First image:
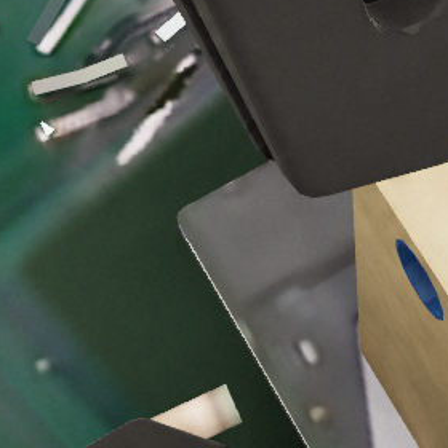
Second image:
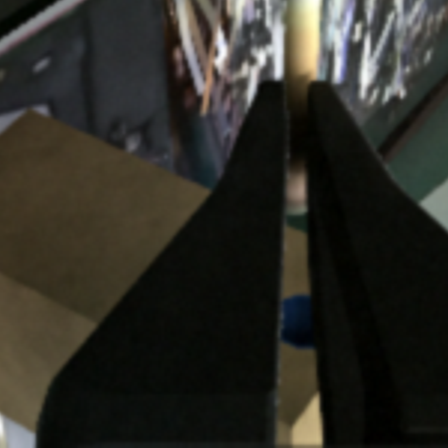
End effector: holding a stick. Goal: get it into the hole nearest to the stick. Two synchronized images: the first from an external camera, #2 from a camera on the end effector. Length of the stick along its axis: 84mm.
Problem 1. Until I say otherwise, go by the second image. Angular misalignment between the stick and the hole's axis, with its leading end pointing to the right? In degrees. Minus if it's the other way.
-0.4

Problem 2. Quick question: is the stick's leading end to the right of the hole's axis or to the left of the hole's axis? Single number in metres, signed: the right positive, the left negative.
-0.0025

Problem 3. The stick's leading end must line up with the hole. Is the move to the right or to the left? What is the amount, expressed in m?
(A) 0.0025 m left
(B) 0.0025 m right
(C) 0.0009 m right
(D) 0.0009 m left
B

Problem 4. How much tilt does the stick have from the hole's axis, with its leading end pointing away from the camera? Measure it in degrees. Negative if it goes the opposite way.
-6.0
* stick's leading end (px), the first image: (233,403)
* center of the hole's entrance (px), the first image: (419,279)
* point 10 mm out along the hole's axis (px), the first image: (346,320)
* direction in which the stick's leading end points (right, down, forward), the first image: [0.90, -0.39, 0.18]
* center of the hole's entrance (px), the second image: (305,321)
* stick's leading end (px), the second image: (293,204)
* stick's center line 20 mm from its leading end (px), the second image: (298,90)
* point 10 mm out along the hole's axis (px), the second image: (307,278)
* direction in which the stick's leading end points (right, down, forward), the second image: [-0.02, 0.86, 0.52]
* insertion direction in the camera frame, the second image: [-0.01, 0.80, 0.60]
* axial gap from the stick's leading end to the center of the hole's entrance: 0.0259 m
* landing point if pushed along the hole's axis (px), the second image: (289,321)
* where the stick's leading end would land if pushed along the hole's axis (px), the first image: (424,295)

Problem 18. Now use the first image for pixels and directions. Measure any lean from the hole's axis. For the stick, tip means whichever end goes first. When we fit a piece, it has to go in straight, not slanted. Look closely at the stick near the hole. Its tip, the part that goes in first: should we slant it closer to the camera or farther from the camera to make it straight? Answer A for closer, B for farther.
B

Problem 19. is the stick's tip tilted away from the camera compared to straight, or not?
no
